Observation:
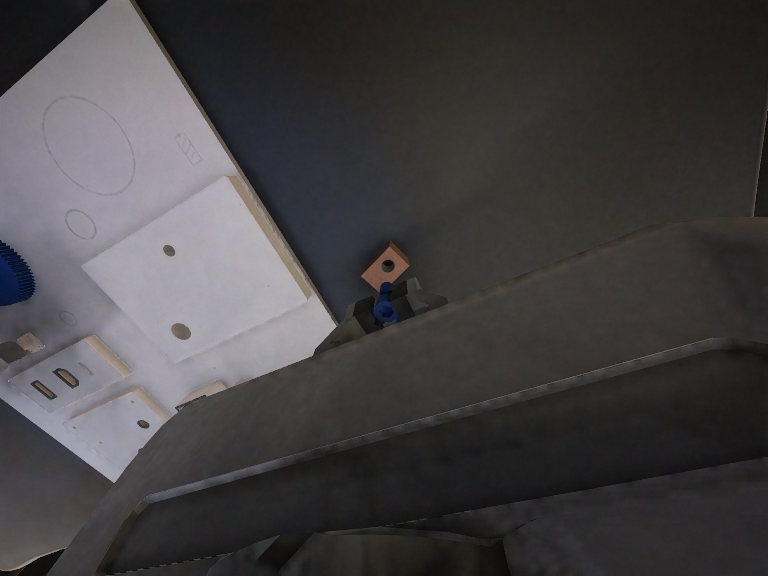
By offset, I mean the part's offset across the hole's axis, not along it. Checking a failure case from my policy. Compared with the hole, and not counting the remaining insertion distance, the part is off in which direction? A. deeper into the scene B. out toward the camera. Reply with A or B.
A
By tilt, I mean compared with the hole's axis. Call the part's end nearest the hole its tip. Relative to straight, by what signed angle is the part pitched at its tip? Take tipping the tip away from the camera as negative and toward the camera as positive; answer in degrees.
+6.2°
